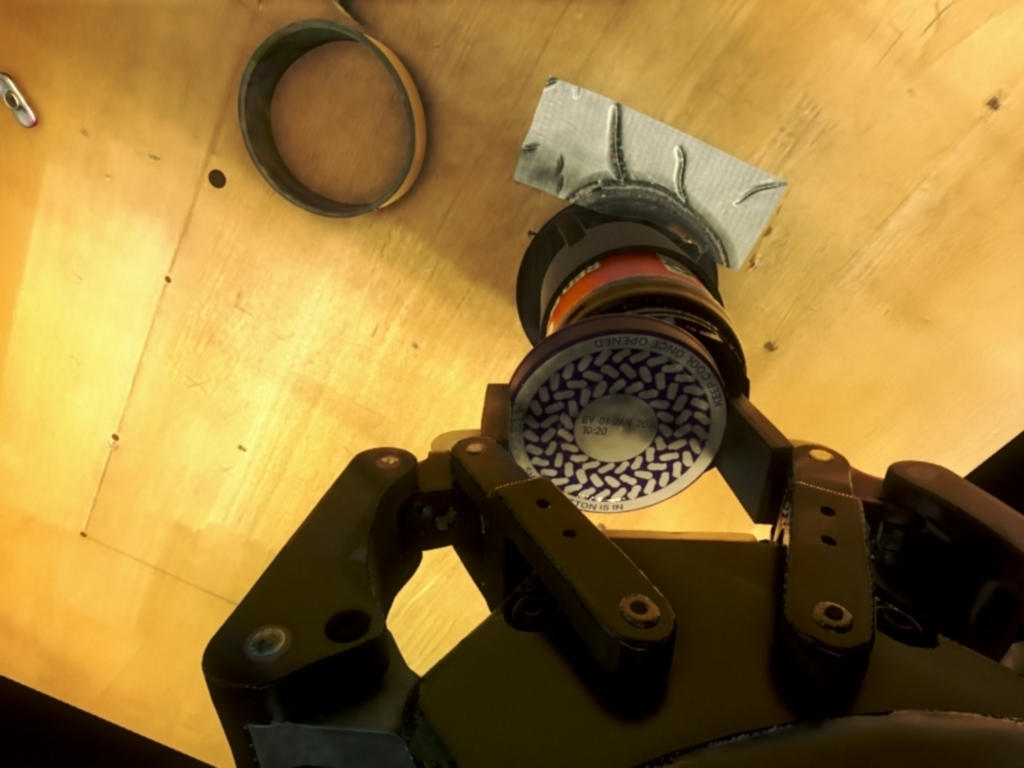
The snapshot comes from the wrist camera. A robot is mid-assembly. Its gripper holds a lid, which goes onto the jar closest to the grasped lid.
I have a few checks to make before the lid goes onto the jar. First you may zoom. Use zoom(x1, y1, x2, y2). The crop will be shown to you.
zoom(410, 100, 930, 620)
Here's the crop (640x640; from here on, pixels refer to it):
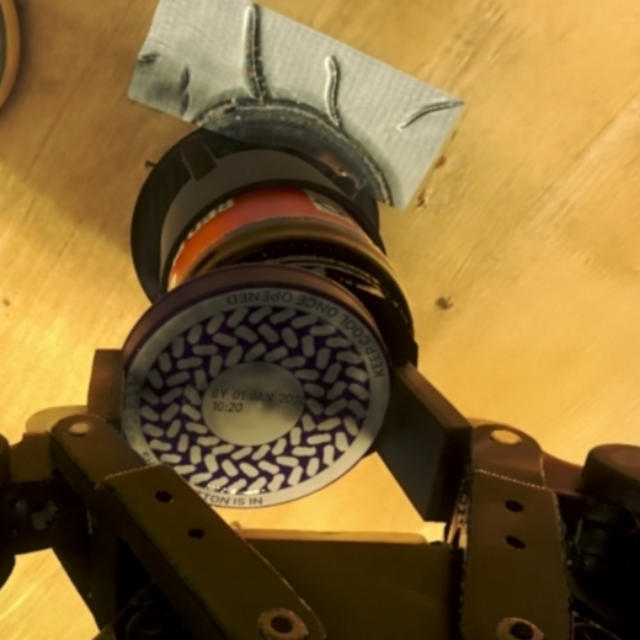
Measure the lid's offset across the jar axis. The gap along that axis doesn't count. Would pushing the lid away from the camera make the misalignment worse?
No
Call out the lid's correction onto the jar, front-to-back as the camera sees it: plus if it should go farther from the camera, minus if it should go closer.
+7 mm
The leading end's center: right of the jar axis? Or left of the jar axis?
Left
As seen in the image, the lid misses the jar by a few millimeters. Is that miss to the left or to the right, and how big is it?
To the left, 13 mm
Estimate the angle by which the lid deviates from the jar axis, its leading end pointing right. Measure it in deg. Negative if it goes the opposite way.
-3
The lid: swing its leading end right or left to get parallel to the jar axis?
Right
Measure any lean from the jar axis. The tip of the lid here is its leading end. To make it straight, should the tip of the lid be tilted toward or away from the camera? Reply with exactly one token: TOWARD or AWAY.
AWAY
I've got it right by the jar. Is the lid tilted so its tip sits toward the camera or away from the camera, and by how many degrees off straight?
Tip toward the camera, 6°
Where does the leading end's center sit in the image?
(247, 385)
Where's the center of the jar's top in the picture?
(299, 384)
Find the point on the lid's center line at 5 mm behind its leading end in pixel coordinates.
(250, 397)
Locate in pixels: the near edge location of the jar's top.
(276, 278)
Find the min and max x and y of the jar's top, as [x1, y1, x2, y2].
[185, 276, 418, 478]
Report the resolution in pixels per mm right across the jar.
4.0
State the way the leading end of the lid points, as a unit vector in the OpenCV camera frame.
[0.01, -0.51, 0.86]
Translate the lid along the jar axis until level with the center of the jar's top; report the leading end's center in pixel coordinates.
(245, 372)
